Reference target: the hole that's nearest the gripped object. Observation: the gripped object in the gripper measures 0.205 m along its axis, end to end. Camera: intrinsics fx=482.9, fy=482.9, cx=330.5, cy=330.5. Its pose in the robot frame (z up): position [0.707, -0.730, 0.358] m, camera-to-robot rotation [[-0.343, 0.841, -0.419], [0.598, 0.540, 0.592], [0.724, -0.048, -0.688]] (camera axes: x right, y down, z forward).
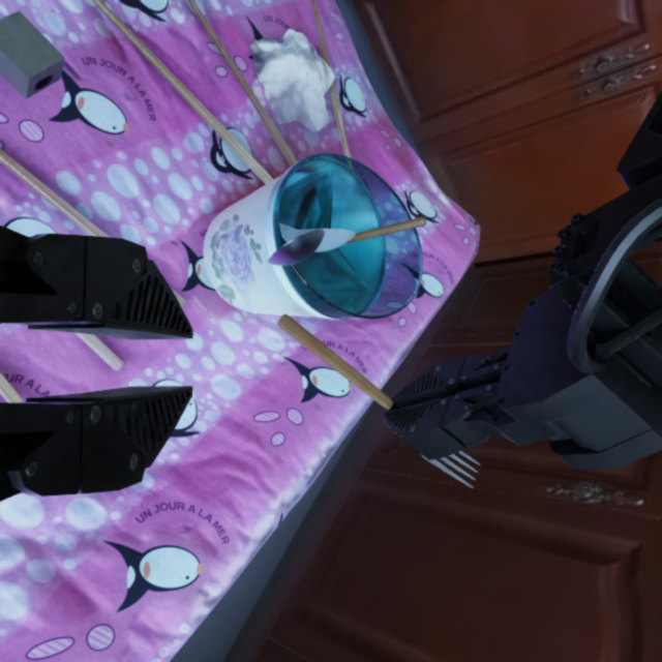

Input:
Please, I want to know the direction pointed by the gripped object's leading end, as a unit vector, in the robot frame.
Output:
[-0.16, -0.92, -0.35]

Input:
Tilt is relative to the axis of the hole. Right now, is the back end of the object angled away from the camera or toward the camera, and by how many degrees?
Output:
Toward the camera, 5.4 degrees

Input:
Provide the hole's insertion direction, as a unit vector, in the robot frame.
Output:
[-0.21, -0.95, -0.22]

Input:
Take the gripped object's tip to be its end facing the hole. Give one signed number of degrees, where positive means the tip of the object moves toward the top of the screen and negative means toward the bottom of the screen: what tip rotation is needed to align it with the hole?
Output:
6.0

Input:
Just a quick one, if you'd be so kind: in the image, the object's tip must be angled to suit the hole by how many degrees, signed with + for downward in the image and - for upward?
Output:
-6.0°

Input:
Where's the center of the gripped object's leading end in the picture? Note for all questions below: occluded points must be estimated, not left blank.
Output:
[280, 318]

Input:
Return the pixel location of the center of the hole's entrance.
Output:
[43, 82]

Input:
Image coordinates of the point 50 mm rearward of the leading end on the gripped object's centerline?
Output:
[333, 360]

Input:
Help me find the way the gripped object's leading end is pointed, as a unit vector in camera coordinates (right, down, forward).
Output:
[-0.75, -0.62, -0.24]

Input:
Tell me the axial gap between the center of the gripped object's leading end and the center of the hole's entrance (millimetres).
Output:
198.0 mm

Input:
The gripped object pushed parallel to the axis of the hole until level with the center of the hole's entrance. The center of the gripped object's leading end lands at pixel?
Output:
[42, 81]

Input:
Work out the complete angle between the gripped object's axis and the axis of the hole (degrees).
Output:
8.1 deg
